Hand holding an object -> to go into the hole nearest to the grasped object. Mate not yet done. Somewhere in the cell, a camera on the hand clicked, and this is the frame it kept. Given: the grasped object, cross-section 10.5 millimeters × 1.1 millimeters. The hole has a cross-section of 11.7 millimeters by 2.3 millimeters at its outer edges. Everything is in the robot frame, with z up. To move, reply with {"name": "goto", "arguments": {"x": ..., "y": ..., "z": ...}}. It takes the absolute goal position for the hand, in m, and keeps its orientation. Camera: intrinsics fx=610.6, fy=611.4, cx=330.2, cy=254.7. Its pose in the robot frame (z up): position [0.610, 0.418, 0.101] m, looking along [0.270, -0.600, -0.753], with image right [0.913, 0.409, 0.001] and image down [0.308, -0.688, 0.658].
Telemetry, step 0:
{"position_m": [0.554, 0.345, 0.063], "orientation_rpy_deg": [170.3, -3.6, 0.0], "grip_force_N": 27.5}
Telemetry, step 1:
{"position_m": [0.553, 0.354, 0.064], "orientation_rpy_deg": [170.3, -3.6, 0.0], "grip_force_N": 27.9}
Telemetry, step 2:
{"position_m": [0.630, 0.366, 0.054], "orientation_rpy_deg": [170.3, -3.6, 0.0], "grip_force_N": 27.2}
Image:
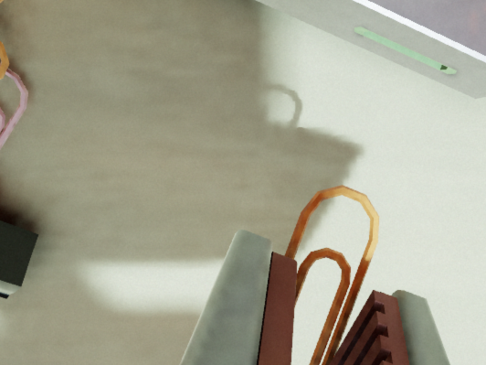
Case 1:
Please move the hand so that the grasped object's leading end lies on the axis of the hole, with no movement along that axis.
{"name": "goto", "arguments": {"x": 0.631, "y": 0.365, "z": 0.053}}

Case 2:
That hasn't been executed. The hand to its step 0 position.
{"name": "goto", "arguments": {"x": 0.554, "y": 0.345, "z": 0.063}}
